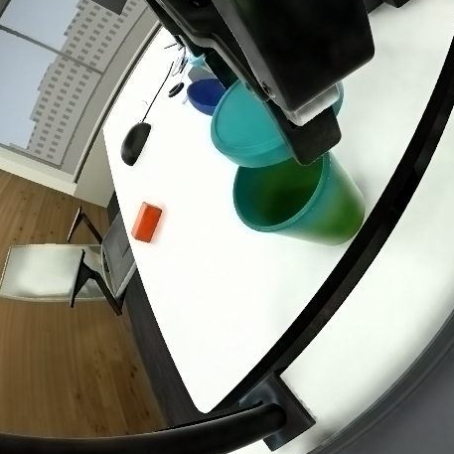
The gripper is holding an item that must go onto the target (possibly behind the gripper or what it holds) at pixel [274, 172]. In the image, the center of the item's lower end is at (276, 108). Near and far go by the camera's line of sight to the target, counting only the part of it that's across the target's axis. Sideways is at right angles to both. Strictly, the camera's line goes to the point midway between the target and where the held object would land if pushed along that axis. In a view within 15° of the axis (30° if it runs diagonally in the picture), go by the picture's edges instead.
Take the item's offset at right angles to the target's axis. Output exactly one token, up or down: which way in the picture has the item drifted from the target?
up

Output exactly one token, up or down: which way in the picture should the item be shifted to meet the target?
down

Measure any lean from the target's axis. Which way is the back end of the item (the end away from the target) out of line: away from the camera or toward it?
Toward it

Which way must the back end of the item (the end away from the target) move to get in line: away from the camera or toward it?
Away from the camera

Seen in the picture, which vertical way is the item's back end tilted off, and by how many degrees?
Up, 10°
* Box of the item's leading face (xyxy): [220, 62, 343, 167]
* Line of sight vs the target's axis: 47 degrees
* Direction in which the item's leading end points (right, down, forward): [0.58, 0.40, 0.71]

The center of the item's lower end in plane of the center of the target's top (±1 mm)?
No
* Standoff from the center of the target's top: 20.5 mm
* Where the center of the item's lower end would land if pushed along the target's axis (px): (299, 128)
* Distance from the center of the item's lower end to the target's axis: 29.1 mm
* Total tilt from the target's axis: 10 degrees
